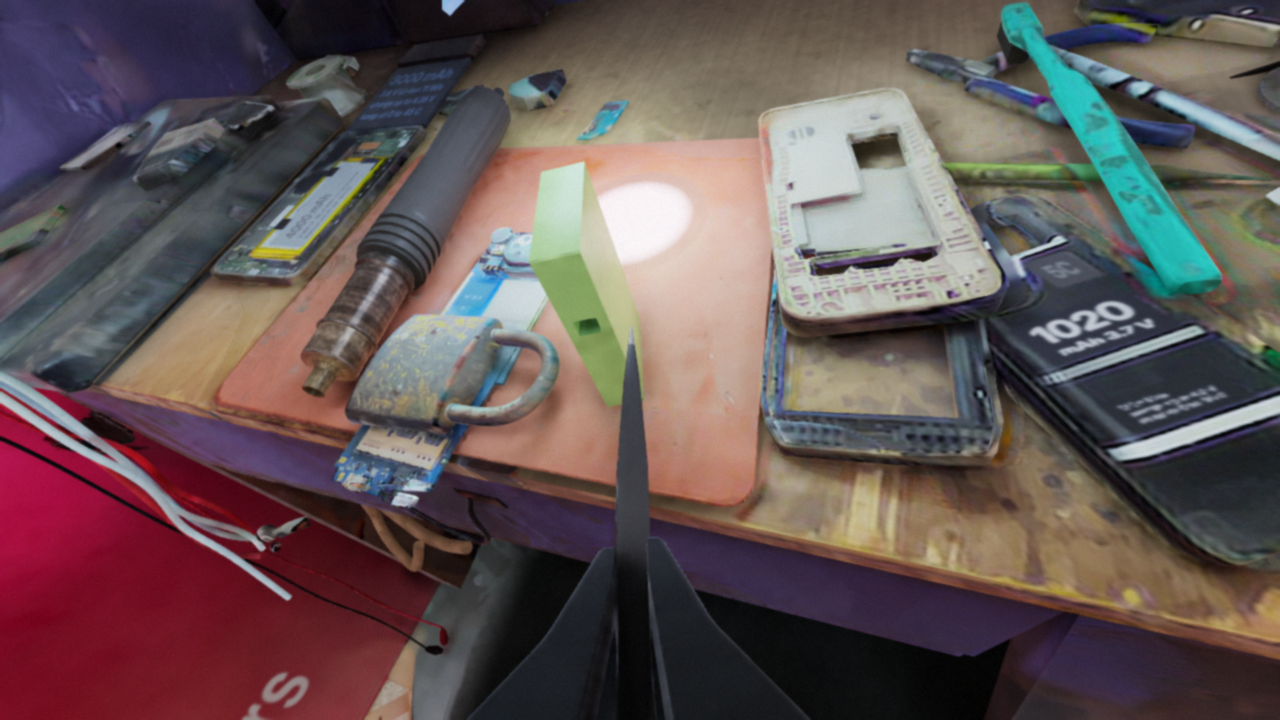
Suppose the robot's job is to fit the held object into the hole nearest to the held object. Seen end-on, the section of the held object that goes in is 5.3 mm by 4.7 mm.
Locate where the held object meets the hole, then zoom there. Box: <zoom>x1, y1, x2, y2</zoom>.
<zoom>540, 230, 750, 440</zoom>
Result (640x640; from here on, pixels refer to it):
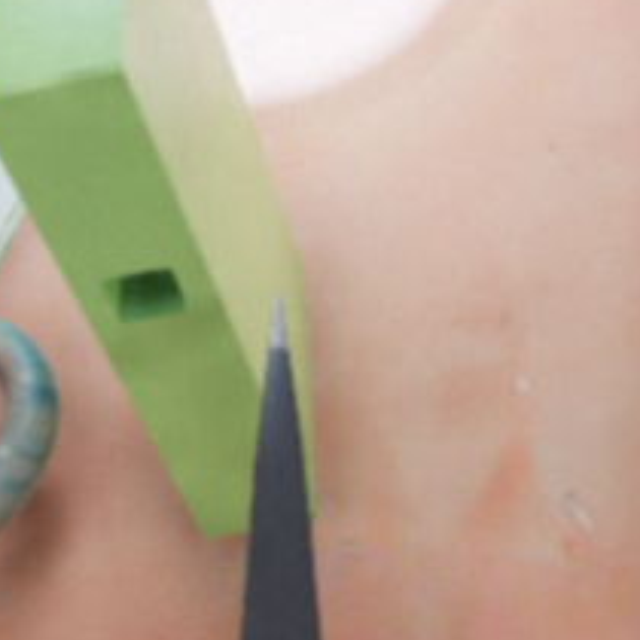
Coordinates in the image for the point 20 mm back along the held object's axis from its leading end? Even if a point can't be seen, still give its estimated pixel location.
(277, 475)
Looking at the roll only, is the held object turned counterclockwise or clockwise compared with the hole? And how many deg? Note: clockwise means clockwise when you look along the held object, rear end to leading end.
20.7° clockwise
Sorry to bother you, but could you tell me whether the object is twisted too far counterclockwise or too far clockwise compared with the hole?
Clockwise
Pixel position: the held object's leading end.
(276, 300)
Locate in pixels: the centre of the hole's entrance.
(145, 296)
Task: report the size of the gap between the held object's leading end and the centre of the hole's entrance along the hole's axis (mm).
3
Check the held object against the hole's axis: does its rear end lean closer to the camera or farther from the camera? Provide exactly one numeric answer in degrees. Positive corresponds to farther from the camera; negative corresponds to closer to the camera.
1.3
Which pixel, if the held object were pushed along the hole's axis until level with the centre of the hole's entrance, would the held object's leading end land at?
(276, 280)
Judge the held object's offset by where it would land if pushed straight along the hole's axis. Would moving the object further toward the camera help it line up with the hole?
No
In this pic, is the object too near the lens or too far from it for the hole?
Too near
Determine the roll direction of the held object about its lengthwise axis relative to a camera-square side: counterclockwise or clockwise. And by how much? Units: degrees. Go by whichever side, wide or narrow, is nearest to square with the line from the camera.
6.7° clockwise
